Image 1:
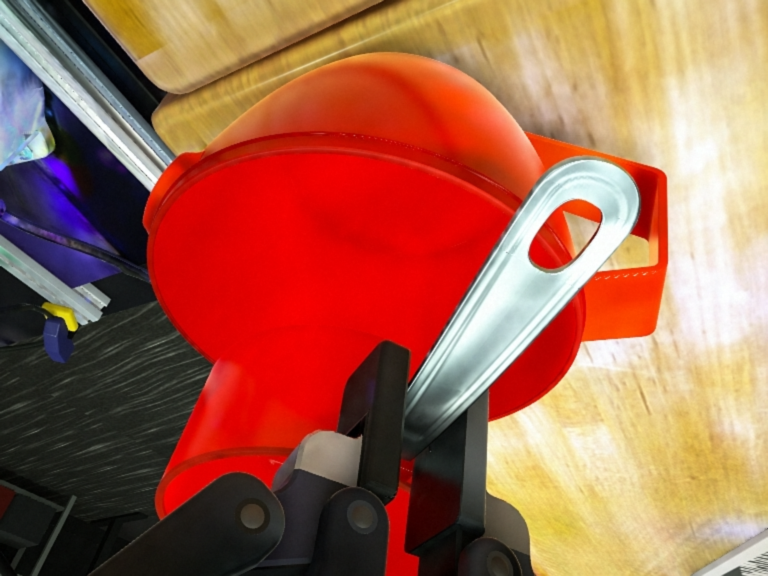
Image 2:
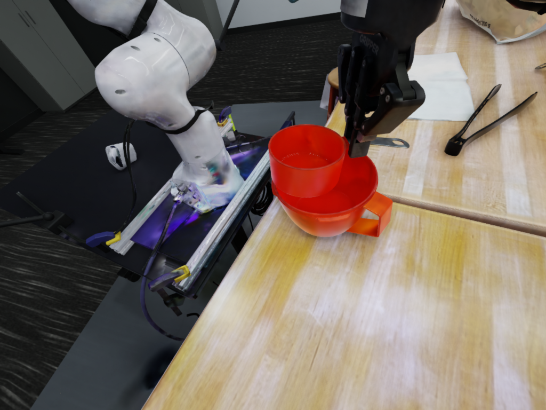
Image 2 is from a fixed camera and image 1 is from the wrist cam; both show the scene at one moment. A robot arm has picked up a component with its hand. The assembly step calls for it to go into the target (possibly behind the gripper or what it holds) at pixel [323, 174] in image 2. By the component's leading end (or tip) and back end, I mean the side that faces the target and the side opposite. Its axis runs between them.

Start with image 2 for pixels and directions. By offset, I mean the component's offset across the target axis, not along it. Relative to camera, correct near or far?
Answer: Far

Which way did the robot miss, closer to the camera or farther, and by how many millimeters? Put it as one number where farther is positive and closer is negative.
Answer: -14 mm

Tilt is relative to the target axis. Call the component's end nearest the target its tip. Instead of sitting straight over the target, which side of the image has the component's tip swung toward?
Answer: Left

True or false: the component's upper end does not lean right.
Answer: false

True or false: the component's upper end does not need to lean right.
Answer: true

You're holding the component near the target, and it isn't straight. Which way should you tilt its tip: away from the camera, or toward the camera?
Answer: away

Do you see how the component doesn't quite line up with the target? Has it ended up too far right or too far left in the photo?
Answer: It's ended up too far left.

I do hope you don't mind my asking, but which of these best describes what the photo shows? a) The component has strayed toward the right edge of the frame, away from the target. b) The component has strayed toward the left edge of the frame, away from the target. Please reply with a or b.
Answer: b

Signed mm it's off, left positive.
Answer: 24 mm
